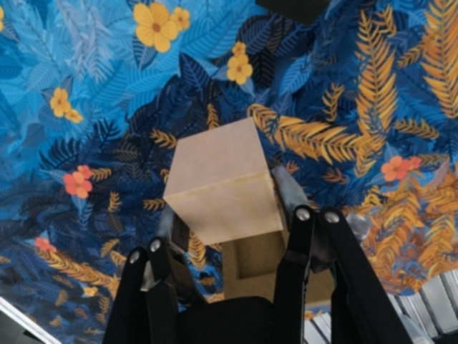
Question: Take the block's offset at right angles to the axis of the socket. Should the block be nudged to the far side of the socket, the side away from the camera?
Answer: Yes
